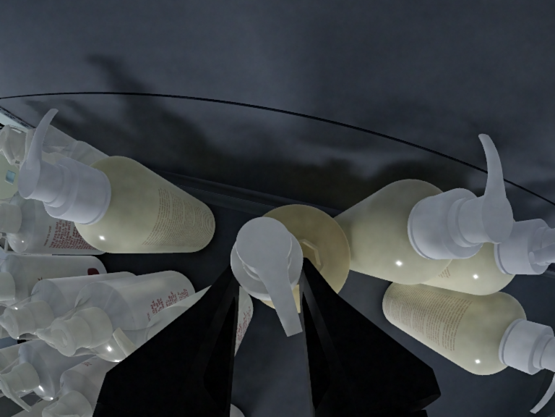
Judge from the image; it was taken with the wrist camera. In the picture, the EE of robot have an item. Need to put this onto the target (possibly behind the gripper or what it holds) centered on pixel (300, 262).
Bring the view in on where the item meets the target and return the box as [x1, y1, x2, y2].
[180, 190, 340, 350]
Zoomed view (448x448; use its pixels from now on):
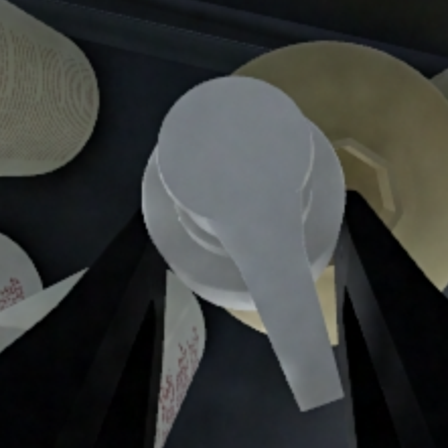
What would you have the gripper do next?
Tilt the item's back end 17° toward the bottom of the picture, pivoting on its leading end. Shift the item 15.7 mm right and 2.6 mm toward the top of the picture. Then guide it straight on.
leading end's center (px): (249, 222)
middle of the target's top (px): (338, 202)
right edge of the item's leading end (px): (338, 222)
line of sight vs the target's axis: 5°
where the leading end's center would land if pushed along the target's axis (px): (252, 216)
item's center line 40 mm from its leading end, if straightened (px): (231, 250)
